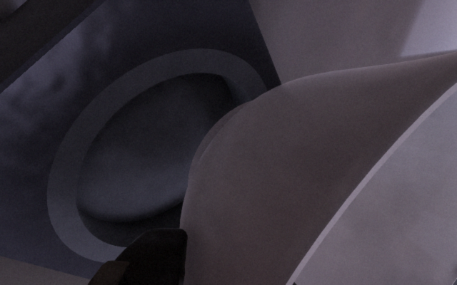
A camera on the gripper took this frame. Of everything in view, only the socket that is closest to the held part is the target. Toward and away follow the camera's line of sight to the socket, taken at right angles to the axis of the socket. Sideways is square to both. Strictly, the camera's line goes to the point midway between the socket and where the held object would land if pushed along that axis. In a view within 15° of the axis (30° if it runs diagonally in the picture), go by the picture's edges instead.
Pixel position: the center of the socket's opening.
[181, 168]

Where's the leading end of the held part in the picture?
[248, 164]

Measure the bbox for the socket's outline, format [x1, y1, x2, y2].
[75, 72, 256, 247]

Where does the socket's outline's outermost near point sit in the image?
[113, 115]

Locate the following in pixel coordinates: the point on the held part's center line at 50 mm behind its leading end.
[353, 243]

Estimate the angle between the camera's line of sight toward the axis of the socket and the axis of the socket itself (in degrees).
49 degrees

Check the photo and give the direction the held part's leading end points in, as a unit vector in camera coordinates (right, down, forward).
[-0.58, -0.42, 0.70]

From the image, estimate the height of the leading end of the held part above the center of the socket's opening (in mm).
19 mm

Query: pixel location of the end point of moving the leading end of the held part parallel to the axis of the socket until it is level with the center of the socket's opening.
[220, 141]

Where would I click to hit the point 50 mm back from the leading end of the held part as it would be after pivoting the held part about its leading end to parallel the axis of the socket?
[353, 252]

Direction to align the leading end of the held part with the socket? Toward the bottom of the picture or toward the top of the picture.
Down

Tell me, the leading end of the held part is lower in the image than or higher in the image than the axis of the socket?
Higher

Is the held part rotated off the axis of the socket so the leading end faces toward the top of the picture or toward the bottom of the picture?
Down

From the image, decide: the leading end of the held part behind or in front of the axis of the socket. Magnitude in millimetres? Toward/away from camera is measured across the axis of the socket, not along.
Behind, 7 mm

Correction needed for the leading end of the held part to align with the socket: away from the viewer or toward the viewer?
Toward

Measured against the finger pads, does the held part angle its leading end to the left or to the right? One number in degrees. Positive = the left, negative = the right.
+30

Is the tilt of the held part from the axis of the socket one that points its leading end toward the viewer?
No

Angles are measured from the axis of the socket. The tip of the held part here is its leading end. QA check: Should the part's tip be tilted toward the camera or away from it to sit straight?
The tip should be tilted 7° toward the camera.

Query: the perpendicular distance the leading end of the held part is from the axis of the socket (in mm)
21 mm
